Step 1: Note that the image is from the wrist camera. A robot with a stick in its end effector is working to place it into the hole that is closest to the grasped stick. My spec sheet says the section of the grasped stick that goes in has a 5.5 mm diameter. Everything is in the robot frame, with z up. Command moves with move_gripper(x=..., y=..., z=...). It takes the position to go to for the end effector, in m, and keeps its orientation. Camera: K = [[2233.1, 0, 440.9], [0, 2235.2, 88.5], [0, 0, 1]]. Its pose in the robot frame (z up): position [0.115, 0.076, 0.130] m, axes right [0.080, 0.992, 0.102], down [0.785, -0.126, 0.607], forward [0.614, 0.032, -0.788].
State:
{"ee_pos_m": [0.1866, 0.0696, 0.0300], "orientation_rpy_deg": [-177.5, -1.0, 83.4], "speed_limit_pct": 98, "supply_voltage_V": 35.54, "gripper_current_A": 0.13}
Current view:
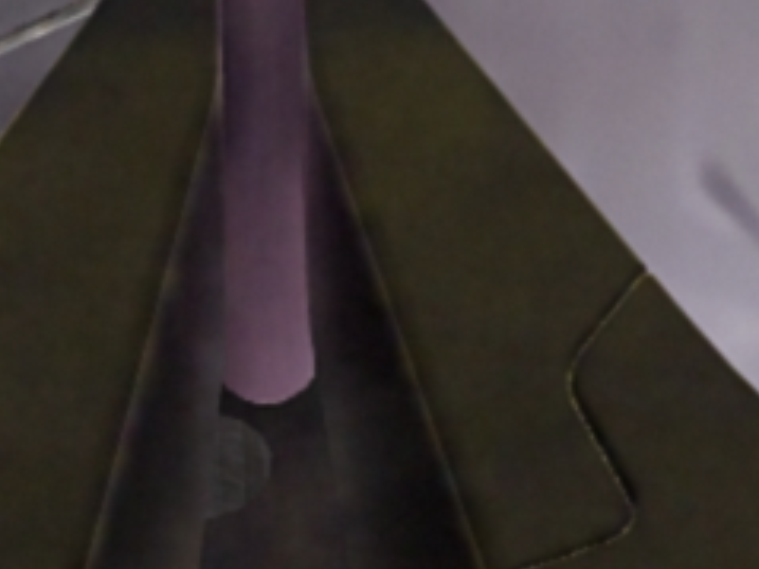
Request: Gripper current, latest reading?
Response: 0.13 A
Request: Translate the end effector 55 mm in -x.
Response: move_gripper(x=0.1316, y=0.0696, z=0.0300)
